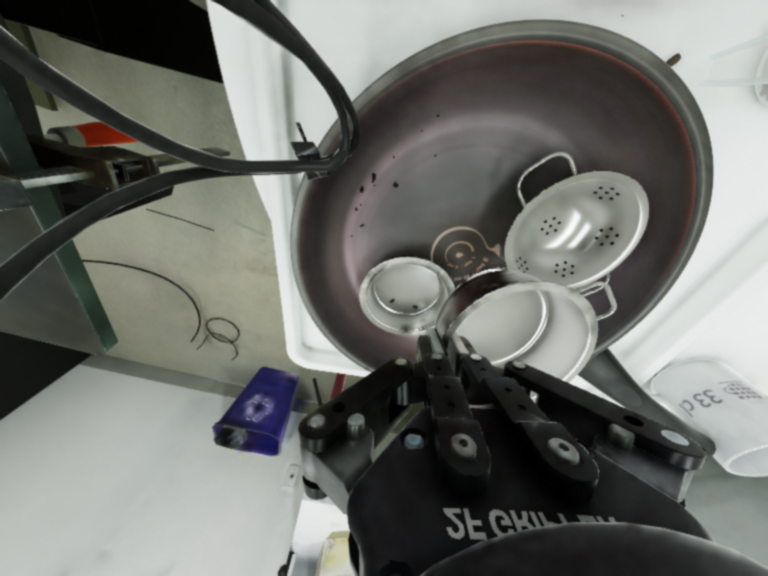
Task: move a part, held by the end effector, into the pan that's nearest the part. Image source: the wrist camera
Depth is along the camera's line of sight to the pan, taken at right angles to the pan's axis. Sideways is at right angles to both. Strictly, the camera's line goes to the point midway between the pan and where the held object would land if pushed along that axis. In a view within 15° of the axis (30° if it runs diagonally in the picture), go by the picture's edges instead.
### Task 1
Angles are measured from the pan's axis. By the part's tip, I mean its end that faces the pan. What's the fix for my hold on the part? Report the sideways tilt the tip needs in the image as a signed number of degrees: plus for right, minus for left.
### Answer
9.9°
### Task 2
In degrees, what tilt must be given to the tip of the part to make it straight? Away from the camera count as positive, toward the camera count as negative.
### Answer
-4.6°
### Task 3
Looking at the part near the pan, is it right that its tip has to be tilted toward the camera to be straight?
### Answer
Yes
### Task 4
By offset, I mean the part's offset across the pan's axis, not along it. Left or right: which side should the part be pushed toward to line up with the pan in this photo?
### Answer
left
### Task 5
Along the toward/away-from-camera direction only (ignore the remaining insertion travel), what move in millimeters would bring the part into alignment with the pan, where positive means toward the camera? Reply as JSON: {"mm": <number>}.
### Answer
{"mm": 17}
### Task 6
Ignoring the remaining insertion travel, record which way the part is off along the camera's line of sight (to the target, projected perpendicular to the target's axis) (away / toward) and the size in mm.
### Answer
Away, 17 mm
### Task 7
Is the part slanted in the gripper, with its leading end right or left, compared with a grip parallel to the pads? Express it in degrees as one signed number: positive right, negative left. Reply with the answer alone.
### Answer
-4.3
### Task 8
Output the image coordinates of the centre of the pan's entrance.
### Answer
(472, 285)
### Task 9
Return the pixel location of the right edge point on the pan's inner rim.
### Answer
(701, 197)
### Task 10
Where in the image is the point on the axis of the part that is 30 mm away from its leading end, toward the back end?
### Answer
(510, 347)
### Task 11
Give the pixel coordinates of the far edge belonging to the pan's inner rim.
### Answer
(515, 384)
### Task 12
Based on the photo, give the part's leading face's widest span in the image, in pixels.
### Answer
116 px
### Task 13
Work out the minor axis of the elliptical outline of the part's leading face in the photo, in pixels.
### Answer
89 px
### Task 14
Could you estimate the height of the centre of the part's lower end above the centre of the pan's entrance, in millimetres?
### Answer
31 mm
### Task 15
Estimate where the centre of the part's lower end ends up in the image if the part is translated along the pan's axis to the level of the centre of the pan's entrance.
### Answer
(480, 299)
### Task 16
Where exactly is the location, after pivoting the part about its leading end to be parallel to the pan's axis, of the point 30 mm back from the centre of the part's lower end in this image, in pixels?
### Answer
(504, 352)
